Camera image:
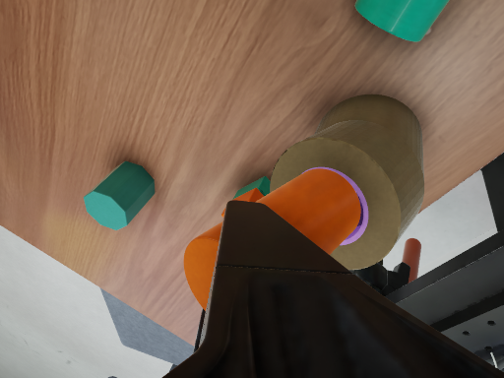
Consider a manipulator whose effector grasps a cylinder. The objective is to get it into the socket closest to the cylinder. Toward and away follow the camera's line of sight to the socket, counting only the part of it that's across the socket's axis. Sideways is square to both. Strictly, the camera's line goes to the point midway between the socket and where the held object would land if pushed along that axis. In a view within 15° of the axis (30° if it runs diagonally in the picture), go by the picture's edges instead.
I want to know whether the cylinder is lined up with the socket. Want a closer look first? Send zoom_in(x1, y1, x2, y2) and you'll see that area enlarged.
zoom_in(240, 60, 470, 290)
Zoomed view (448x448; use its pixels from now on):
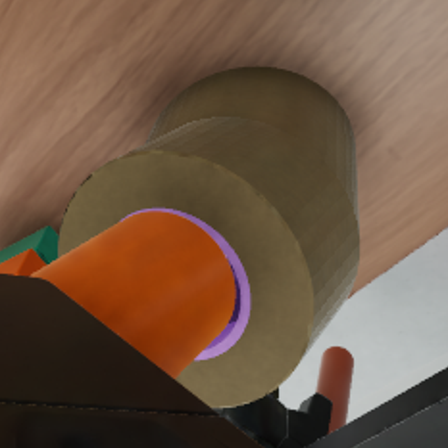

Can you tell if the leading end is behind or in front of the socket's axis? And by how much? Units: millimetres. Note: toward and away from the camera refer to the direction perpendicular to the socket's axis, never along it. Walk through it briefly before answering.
Leading end at [166, 279], socket at [170, 286]
Gap along the axis ≈ 18.9 mm
Pushed straight in, it lands at [207, 246]
Its miss has a component of 54.6 px toward the viewer
Scale that way ≈ 3.73 px/mm
Offset = 54.6 / 3.73 = 14.6 mm
So: In front, 14.6 mm

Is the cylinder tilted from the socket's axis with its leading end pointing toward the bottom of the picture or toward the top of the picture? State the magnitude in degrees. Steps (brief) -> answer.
Leading end at [166, 279]
20 mm back along its center line: [112, 321]
If it were straight, that would be at [113, 322]
The difference has a component of 1.1 px toward the top of the picture
At about 5.7 px/mm, that's 1.1 / 5.7 = 0.2 mm
Its tail end leans asin(0.2 / 20) = 1° that way, so its leading end points toward the bottom of the picture
So: Down, 1 degree
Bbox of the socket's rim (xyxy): [107, 217, 240, 351]
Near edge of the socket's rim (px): [219, 246]
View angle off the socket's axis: 37 degrees
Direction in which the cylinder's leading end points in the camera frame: [0.62, -0.34, 0.71]
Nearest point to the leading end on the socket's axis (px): [128, 321]
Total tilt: 1 degree
